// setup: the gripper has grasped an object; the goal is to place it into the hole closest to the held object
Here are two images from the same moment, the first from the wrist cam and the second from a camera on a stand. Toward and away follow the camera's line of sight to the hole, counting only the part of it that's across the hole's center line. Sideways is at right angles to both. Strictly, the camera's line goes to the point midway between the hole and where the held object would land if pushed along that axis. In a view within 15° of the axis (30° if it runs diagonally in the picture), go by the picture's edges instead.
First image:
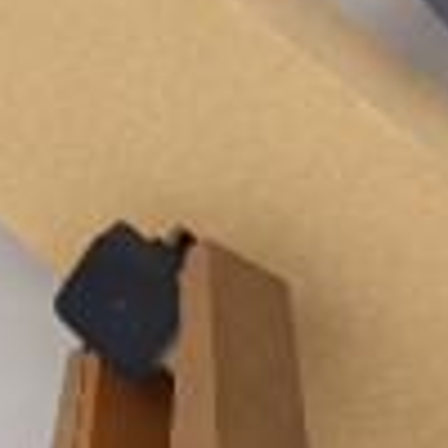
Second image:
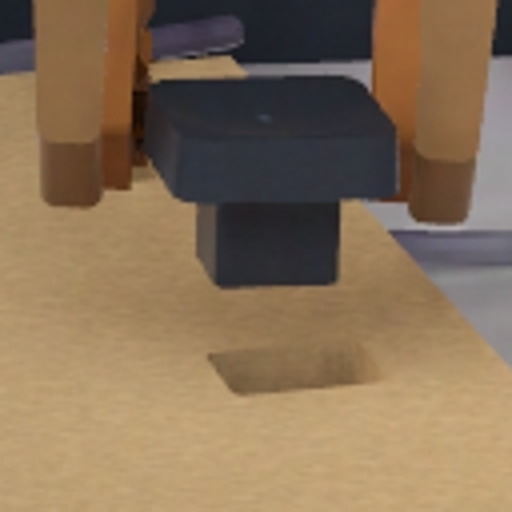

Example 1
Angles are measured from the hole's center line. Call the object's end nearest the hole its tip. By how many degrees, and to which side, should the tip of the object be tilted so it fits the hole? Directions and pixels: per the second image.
3.7° to the right

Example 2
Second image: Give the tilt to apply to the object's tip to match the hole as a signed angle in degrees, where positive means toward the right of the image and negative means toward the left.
+3.7°

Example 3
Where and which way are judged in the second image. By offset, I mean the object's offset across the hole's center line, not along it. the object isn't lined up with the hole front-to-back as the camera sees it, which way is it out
forward, toward the camera

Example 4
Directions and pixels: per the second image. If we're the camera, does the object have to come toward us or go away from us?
away from us

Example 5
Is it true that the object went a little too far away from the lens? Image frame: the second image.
No

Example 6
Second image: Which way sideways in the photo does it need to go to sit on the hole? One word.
right

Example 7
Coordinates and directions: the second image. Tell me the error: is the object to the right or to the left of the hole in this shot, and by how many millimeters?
To the left, 1.8 millimeters
